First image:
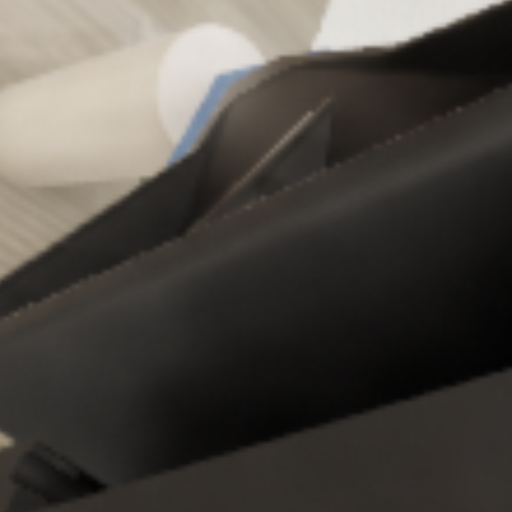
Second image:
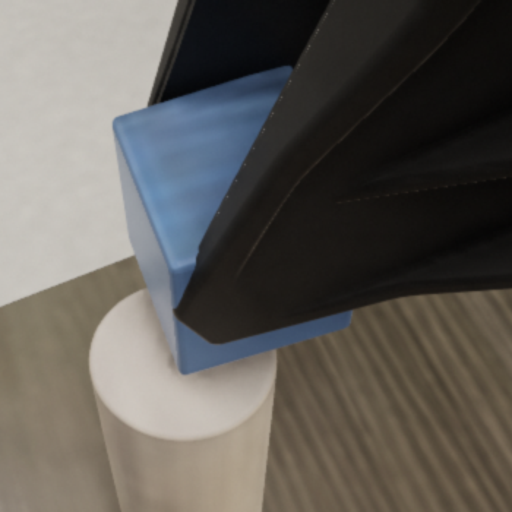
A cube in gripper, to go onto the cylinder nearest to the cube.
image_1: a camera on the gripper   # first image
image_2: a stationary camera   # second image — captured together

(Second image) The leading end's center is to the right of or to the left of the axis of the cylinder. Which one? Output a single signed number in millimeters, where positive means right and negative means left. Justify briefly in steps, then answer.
Leading end at (233, 279), cylinder at (180, 355)
Gap along the axis ≈ 2.6 mm
Pushed straight on, it lands at (233, 288)
Its miss has a component of 53.9 px right
Scale that way ≈ 6.29 px/mm
Offset = 53.9 / 6.29 = 8.6 mm
Answer: 8.6
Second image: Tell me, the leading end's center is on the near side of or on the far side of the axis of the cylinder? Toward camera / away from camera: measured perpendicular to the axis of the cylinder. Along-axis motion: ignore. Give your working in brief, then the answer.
The second image: leading end at (233, 279), cylinder at (180, 355)
The first image: leading end at (237, 173), cylinder at (223, 97)
Let g be the gap along the axis, d the offset away from the second image's camera, and s the offset to the right in the second image
s ≈ 8.6 mm
In the second image it looks 11.9 mm out along the axis: 0.5 g + 0.87 d - 0.05 s = 11.9
In the first image it looks 15.0 mm across the axis (down is positive): 0.91 d + 0.41 s = 15.0
Solving: g = 2.7 mm, d = 12.6 mm
Answer: Far side
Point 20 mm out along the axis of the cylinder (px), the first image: (293, 83)
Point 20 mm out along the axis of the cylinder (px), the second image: (175, 286)
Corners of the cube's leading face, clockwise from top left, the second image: (126, 235), (281, 188), (352, 328), (180, 378)
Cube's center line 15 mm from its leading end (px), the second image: (232, 222)
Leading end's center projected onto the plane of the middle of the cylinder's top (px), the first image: (229, 174)
